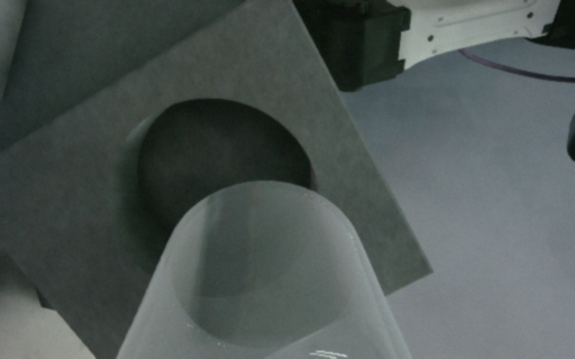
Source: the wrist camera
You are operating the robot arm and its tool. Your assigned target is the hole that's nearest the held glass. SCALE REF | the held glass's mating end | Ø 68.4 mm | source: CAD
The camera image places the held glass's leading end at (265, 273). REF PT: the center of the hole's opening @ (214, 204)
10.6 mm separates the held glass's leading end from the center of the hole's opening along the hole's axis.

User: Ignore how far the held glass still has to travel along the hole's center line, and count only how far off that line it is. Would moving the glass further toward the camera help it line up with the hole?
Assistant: Yes

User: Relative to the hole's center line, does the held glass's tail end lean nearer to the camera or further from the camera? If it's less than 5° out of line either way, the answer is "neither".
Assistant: neither

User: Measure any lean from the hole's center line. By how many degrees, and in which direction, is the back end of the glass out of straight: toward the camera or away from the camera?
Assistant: 4°, away from the camera

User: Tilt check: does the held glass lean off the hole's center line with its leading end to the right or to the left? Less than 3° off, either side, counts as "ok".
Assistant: ok

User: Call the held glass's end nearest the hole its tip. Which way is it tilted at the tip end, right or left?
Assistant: left

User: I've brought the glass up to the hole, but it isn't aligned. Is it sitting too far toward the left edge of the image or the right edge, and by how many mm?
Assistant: The right edge, 21.6 mm

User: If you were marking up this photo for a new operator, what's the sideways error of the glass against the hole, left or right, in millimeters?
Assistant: Right, 21.6 mm

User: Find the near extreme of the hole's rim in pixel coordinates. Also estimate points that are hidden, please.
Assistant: (230, 100)

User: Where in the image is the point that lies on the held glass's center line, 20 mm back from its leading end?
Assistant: (265, 310)

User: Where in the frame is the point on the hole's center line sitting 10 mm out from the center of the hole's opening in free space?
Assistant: (210, 214)

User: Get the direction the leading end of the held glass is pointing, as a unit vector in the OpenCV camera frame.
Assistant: [-0.05, -0.35, 0.94]

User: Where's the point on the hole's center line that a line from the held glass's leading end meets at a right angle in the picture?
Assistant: (209, 215)

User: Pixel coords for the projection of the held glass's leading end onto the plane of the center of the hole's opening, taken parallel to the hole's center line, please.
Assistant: (265, 259)

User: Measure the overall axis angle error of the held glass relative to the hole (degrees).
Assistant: 4
